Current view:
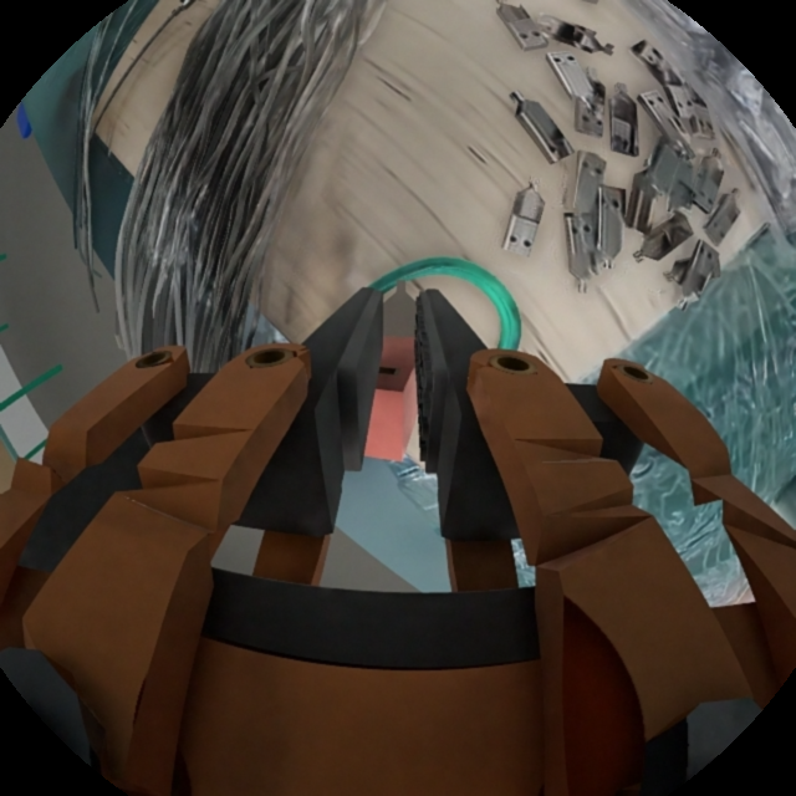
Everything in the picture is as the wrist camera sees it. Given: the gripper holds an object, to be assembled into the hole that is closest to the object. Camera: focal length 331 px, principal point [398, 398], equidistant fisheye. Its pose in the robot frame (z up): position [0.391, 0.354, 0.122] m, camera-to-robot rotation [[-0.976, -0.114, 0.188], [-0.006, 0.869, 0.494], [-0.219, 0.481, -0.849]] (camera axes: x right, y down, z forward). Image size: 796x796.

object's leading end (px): [398, 336]
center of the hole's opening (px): [376, 369]
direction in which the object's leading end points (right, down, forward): [-0.03, 0.98, 0.21]
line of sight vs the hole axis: 65°
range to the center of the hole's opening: 11.2 cm
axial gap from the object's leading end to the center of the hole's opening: 11.5 mm
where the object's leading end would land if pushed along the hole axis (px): [398, 368]
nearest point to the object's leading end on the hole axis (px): [375, 337]
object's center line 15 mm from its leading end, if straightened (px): [398, 291]
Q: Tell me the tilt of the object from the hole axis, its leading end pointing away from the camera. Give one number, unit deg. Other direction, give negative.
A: -17
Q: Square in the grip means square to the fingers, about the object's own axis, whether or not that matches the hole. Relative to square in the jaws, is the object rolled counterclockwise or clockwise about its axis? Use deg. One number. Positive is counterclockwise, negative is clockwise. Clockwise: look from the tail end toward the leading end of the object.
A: -11
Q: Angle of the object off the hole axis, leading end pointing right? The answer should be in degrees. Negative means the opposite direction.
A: -2
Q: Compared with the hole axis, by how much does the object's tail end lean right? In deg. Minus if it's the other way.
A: 2
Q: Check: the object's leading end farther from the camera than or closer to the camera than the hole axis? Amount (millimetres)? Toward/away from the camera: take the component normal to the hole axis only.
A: farther, 0.6 mm
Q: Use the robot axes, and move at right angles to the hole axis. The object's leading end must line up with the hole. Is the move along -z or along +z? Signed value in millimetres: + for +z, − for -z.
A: 2.4
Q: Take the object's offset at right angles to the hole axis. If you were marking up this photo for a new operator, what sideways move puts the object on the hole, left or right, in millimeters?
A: Left, 7.4 mm
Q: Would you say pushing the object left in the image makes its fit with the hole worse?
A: No
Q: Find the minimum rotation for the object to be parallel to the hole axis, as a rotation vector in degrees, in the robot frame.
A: [-17, 0, -2]
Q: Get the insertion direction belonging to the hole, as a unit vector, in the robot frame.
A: [0.00, 1.00, 0.00]
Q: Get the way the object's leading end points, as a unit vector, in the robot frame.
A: [-0.04, 0.95, 0.30]
